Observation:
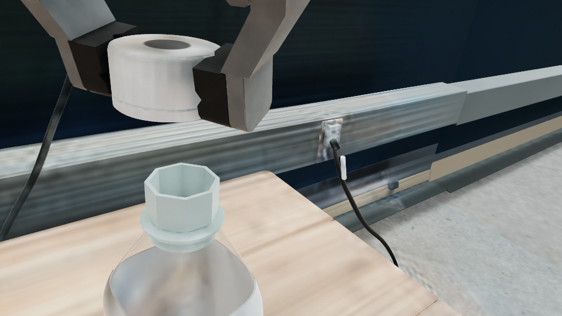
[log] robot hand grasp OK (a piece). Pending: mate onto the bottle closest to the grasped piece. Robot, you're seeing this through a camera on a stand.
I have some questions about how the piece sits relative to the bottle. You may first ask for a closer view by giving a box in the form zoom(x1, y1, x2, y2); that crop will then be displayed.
zoom(20, 0, 330, 310)
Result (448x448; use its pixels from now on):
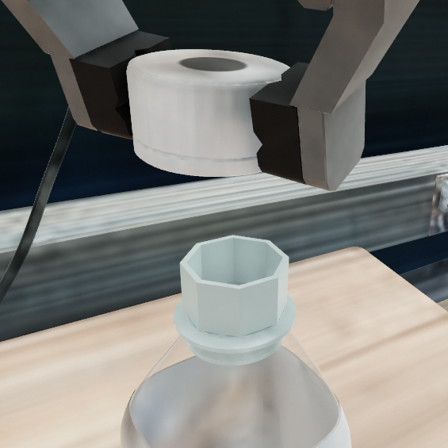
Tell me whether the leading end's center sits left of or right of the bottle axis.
Left
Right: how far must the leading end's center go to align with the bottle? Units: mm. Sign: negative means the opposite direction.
3.9
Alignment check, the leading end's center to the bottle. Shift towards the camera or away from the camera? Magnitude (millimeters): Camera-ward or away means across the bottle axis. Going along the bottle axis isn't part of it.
8.1 mm away
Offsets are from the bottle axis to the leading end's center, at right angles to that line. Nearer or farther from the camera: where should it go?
farther
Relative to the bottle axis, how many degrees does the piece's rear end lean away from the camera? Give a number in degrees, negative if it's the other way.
0
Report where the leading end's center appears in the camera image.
(216, 148)
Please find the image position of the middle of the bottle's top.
(236, 259)
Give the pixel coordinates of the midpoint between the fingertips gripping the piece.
(220, 149)
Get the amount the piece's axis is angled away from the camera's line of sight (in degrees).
70
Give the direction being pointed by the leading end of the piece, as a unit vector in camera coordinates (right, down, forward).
[-0.10, 0.89, 0.45]
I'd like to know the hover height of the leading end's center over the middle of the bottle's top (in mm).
31.9
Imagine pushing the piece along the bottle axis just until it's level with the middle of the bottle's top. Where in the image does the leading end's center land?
(219, 277)
